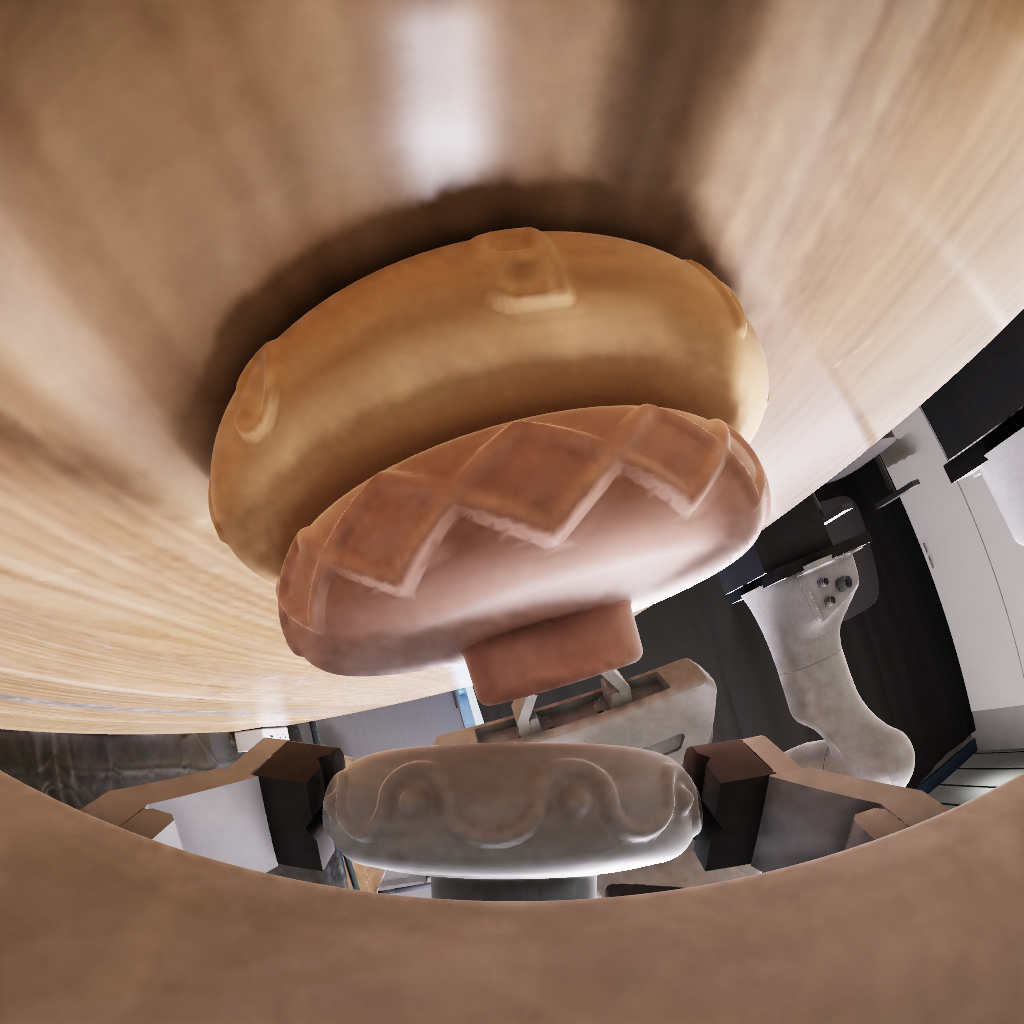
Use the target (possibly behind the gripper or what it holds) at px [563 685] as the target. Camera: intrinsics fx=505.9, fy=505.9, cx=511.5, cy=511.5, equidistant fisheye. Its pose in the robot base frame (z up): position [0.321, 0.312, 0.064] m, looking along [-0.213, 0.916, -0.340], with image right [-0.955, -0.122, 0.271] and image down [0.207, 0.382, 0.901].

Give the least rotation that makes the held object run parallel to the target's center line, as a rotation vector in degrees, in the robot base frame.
[-17, -17, 0]
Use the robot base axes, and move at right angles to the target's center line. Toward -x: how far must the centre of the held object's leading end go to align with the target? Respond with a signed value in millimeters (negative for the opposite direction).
10.0
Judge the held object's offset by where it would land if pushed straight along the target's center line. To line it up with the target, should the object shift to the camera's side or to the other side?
the camera's side
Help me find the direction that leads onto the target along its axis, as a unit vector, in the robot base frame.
[0.00, 0.00, -1.00]
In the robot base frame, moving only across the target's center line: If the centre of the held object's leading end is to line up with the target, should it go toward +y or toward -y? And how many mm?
13.3 mm -y
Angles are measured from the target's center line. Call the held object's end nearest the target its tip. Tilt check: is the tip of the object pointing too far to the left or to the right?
right
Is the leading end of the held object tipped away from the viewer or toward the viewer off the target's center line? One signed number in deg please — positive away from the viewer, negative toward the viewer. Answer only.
20.1
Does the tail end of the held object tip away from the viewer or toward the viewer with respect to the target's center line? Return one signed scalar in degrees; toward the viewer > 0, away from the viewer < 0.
20.1
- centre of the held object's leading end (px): (512, 775)
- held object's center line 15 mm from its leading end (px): (513, 859)
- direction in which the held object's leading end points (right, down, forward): [-0.01, -0.77, 0.64]
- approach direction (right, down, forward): [-0.27, -0.90, 0.34]
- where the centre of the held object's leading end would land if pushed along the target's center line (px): (492, 704)
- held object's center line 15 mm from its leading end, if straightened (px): (536, 852)
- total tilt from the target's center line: 24.3 degrees
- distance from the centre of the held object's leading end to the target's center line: 16.6 mm
